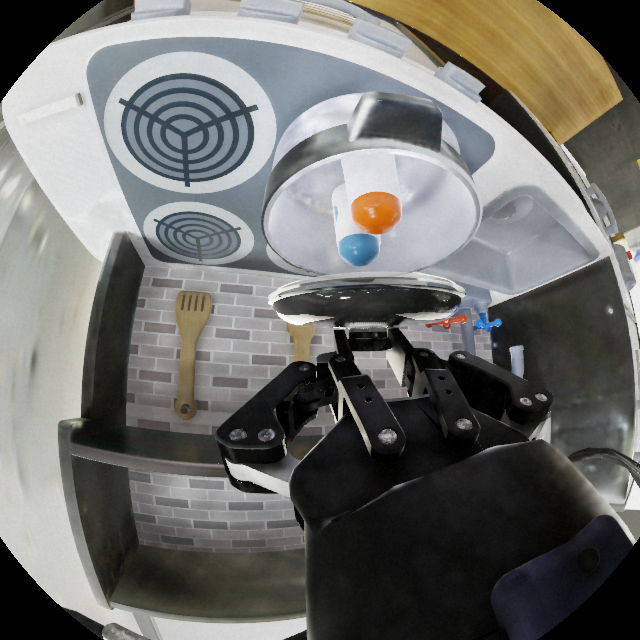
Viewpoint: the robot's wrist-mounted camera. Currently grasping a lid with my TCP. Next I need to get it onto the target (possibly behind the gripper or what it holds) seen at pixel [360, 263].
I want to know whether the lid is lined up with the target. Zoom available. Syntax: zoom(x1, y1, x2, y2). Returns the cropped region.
zoom(240, 130, 500, 390)
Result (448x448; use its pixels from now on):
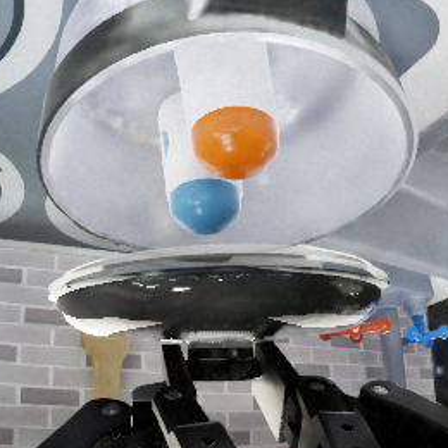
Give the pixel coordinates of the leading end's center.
(218,283)
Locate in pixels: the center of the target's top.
(207,229)
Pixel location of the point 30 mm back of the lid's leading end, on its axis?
(220,365)
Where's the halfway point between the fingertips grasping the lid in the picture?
(216,366)
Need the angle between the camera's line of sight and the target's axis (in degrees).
62.5 degrees
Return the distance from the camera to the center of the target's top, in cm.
17.5 cm
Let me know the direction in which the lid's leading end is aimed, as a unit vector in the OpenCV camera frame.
[-0.01, -1.00, 0.08]
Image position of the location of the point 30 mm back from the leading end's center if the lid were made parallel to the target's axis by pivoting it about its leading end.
(222,364)
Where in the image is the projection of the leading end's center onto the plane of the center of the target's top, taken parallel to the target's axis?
(214,230)
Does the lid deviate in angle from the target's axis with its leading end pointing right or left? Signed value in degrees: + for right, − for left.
1.5
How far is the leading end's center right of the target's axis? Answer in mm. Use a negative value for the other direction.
2.8
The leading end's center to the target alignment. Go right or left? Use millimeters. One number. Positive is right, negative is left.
-2.8
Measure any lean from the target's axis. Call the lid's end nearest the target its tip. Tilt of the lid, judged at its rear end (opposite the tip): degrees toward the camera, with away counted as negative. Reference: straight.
-11.1°
